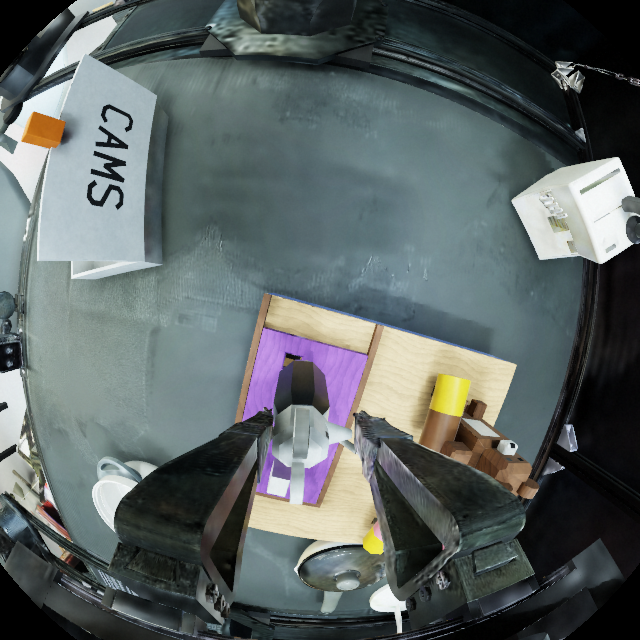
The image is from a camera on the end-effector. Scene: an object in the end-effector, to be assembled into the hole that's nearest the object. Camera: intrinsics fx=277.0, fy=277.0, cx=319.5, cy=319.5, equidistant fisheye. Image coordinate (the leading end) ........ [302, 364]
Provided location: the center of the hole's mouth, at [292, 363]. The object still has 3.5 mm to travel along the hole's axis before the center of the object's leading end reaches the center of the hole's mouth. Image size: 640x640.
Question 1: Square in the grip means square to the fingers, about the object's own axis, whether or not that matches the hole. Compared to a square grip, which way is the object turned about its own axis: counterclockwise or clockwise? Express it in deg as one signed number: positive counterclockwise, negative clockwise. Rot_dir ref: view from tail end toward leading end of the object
-1
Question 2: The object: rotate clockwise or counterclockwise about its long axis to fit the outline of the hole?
Clockwise
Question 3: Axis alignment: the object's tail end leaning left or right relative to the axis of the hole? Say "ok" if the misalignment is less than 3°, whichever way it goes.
ok
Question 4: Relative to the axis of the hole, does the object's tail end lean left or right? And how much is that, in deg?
Right, 1°
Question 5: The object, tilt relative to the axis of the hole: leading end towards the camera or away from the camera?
Towards
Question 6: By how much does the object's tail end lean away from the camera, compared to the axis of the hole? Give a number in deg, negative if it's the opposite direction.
8
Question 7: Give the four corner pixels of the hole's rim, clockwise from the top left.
[285, 352], [302, 357], [298, 373], [281, 368]
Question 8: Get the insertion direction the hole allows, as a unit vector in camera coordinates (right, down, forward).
[-0.04, -0.11, 0.99]
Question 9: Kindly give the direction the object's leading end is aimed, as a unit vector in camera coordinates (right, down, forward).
[-0.05, -0.25, 0.97]
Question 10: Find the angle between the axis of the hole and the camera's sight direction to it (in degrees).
15°
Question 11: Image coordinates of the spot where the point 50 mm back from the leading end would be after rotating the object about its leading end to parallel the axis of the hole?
[300, 392]
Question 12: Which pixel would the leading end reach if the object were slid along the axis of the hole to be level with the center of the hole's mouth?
[302, 363]
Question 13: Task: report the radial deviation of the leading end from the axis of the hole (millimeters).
7 mm
